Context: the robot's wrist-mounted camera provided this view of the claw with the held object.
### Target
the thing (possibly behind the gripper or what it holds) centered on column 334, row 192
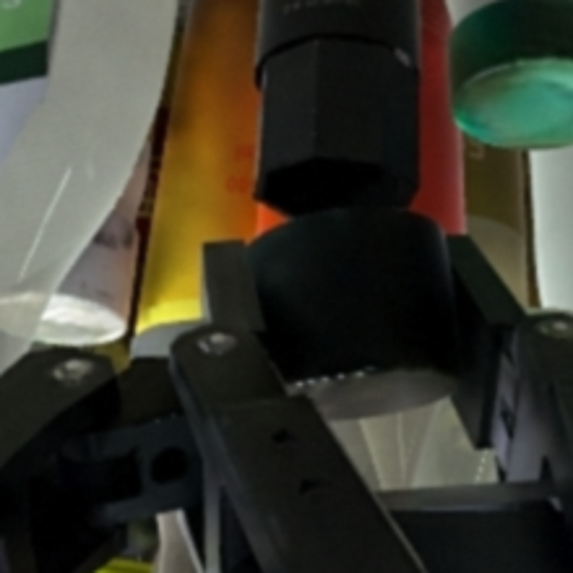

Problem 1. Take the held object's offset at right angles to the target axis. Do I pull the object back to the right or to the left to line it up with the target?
left
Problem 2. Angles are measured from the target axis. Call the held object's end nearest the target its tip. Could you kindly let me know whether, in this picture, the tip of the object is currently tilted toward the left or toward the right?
The tip is tilted toward the left.
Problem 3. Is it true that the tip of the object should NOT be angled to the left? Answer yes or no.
yes
